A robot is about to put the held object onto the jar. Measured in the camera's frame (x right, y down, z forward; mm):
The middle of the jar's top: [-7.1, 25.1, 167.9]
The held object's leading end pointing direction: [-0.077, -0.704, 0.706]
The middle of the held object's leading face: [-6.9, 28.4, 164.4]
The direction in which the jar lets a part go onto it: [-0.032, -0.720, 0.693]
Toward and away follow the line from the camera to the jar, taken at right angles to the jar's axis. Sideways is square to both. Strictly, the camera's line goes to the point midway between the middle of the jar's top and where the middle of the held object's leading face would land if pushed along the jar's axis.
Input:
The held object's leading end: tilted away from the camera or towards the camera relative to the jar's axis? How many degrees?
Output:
1° away

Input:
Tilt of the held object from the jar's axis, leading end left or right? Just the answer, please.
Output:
Left

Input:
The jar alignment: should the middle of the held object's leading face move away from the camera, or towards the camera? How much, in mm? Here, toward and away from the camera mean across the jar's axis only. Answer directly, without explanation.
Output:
0 mm
